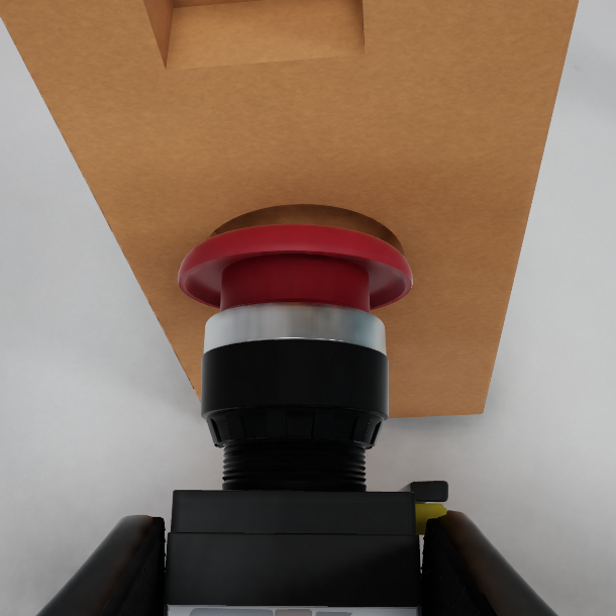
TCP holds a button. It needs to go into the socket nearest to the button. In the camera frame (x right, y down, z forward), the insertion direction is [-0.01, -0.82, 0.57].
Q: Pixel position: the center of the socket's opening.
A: (301, 264)

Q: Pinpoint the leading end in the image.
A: (295, 254)

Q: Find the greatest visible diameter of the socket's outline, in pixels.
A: 205

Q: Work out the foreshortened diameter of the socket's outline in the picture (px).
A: 110

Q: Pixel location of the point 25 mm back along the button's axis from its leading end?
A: (294, 406)

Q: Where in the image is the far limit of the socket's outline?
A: (301, 314)

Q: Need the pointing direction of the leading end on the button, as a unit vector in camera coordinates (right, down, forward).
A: [0.01, -0.94, 0.35]

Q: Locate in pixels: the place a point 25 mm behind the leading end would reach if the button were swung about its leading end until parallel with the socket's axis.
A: (296, 395)

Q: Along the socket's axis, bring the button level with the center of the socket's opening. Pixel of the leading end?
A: (295, 206)

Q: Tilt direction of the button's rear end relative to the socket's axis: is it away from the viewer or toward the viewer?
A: Away

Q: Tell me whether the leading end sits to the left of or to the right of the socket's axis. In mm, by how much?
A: 1 mm left

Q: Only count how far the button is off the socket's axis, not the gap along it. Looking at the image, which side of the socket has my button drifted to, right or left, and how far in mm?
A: Left, 1 mm

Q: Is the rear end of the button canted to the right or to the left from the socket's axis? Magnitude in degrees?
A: 1° left

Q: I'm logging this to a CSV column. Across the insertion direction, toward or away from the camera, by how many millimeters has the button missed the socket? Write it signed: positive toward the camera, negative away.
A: 19

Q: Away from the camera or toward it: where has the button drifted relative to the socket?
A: Toward it
